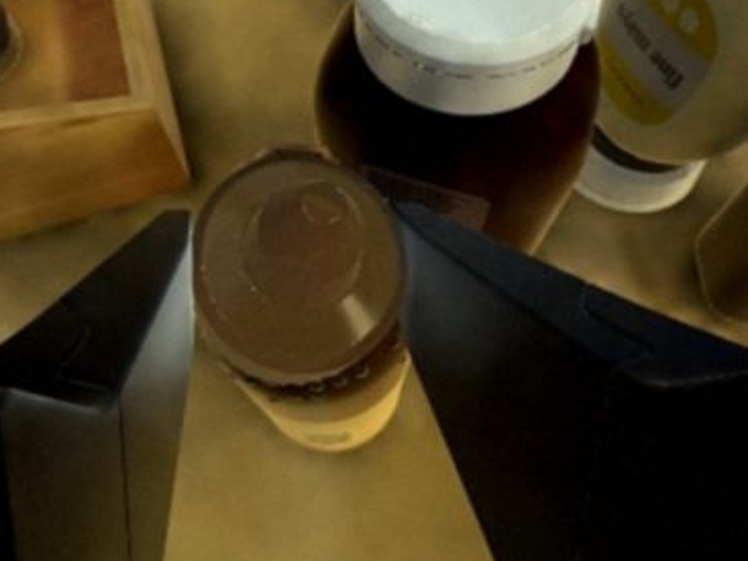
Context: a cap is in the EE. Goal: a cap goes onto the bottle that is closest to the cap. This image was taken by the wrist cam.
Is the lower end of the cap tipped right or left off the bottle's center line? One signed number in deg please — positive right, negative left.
-9.3
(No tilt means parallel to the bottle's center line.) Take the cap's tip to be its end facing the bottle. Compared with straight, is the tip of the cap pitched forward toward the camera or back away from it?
The tip is pitched back away from the camera.
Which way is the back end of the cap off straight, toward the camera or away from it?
Toward the camera, by 8.1°.
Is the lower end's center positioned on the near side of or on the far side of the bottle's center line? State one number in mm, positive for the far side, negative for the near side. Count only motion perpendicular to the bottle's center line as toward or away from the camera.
-16.2
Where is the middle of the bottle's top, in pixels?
(289, 201)
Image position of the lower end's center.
(288, 280)
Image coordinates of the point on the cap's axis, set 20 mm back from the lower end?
(303, 247)
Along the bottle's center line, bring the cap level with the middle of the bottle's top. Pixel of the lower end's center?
(292, 294)
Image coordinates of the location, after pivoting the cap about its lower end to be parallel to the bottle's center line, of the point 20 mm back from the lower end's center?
(274, 232)
